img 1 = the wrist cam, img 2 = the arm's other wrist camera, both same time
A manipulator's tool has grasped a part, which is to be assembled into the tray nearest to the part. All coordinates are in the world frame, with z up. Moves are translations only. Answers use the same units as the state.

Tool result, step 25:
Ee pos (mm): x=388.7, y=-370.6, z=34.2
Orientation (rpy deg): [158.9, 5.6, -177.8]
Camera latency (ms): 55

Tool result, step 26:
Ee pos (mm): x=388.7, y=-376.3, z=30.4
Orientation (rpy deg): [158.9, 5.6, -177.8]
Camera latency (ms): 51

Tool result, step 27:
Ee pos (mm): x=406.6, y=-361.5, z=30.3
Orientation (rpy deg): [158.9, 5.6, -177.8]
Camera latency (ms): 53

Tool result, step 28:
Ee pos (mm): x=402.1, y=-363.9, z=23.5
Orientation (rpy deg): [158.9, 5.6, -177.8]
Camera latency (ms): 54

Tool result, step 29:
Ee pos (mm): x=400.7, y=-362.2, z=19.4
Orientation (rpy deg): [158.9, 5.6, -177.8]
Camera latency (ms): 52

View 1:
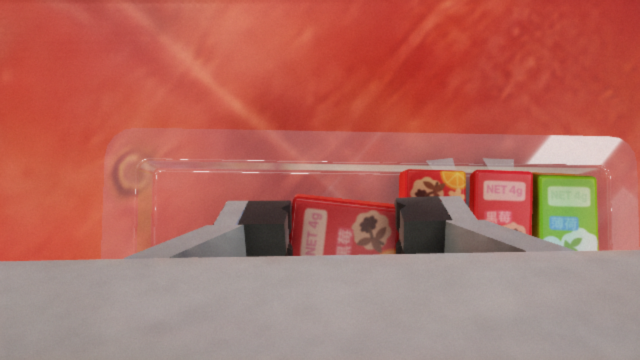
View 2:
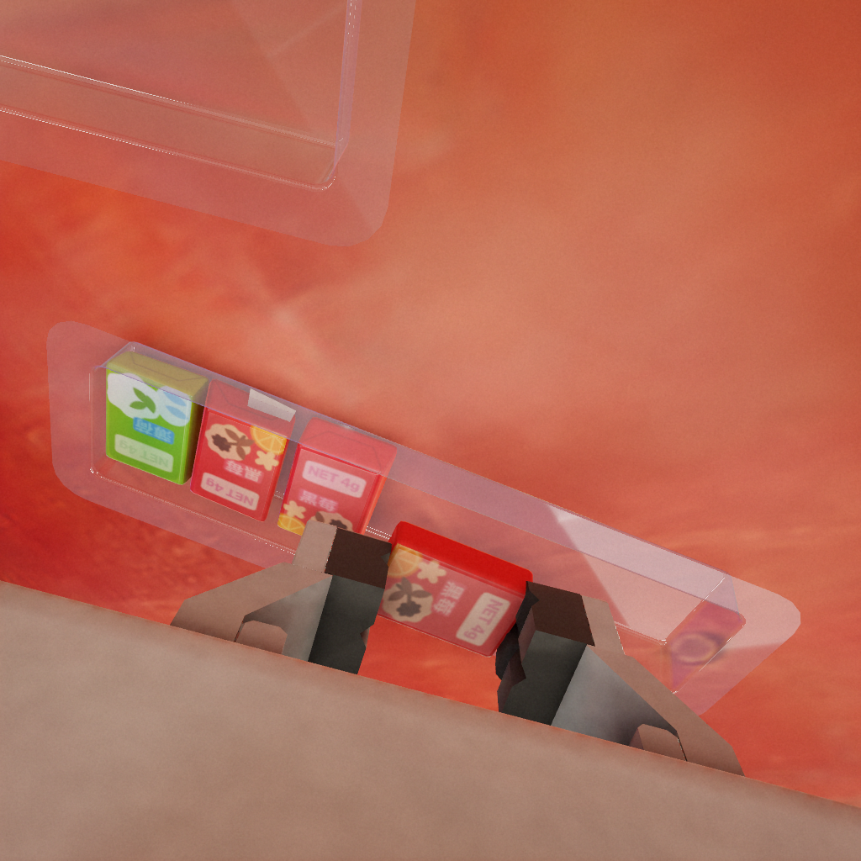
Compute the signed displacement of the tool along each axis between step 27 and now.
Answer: x=-5.9, y=-0.7, z=-10.9
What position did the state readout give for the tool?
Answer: x=400.7, y=-362.2, z=19.4
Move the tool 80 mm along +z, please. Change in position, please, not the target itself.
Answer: x=0.0, y=0.0, z=80.0
